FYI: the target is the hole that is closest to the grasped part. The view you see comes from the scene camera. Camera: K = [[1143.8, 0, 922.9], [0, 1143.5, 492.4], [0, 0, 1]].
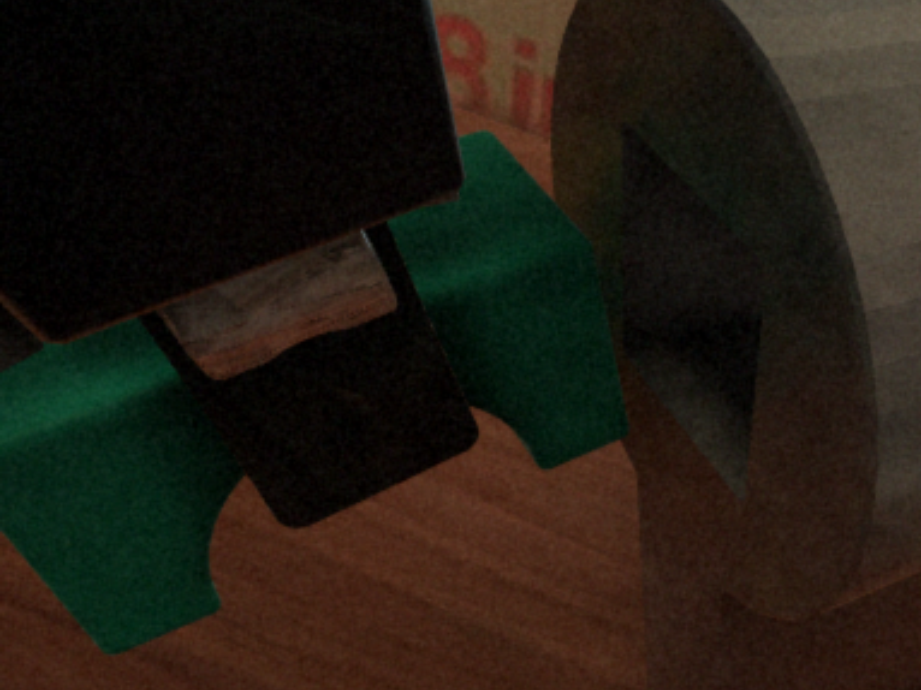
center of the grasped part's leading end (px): [563, 284]
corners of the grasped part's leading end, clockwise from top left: [489, 123], [594, 239], [634, 438], [539, 319]
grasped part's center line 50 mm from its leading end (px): [116, 444]
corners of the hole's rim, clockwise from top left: [621, 117], [766, 265], [744, 505], [622, 352]
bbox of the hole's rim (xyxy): [621, 117, 766, 505]
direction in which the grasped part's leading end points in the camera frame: [0.80, -0.41, 0.43]
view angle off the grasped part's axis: 76°
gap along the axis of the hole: 6.4 mm
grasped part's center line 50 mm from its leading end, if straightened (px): [87, 387]
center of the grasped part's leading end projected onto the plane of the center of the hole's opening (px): [612, 274]

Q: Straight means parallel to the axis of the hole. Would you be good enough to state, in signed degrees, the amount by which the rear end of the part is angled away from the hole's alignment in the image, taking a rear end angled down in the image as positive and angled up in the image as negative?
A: +7°

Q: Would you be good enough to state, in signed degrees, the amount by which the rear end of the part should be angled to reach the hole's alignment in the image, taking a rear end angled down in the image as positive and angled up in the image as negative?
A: -7°

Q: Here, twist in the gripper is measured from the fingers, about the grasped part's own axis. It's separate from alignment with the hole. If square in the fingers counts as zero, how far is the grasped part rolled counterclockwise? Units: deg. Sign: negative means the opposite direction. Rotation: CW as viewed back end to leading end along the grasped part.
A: 1

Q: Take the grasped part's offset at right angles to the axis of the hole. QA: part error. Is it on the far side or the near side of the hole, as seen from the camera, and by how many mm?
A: Far side, 18.6 mm

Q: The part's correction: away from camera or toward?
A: Toward the camera.

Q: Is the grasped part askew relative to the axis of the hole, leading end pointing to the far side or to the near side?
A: near side

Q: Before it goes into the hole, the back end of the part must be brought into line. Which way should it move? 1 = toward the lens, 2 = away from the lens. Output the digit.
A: 1
